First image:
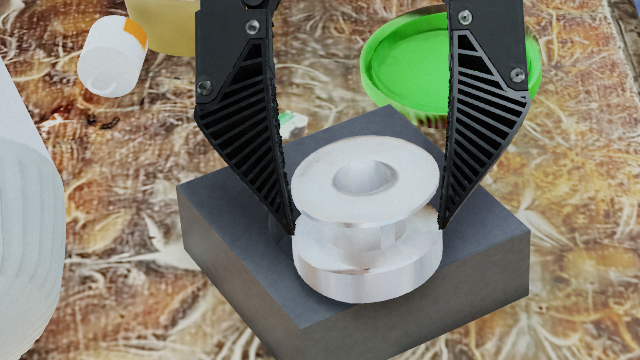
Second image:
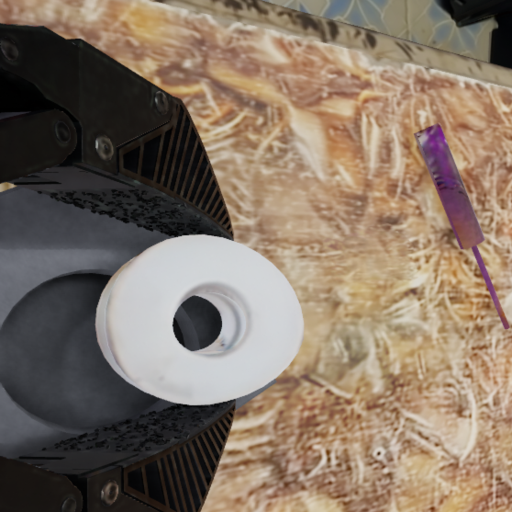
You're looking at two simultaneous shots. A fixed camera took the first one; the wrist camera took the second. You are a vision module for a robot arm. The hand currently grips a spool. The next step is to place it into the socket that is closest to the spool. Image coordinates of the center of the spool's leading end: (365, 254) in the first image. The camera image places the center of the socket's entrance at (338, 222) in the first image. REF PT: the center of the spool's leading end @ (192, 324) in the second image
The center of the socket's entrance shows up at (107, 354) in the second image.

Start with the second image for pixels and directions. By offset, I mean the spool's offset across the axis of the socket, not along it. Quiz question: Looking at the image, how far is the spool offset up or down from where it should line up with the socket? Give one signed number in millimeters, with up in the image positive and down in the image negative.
+9.5 mm

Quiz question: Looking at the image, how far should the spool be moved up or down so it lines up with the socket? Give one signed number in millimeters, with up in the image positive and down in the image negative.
-9.5 mm

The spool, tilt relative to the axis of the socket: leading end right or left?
Right

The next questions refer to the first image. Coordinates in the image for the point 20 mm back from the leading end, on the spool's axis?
(362, 205)

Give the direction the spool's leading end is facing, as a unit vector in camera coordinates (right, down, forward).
[0.05, 0.83, 0.55]

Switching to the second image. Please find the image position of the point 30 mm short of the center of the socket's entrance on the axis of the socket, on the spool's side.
(126, 358)

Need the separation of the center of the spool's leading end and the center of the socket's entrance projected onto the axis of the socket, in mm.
4.8

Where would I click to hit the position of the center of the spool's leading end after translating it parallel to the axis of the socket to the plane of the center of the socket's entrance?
(188, 324)

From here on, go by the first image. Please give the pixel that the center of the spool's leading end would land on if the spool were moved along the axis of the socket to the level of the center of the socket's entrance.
(365, 264)
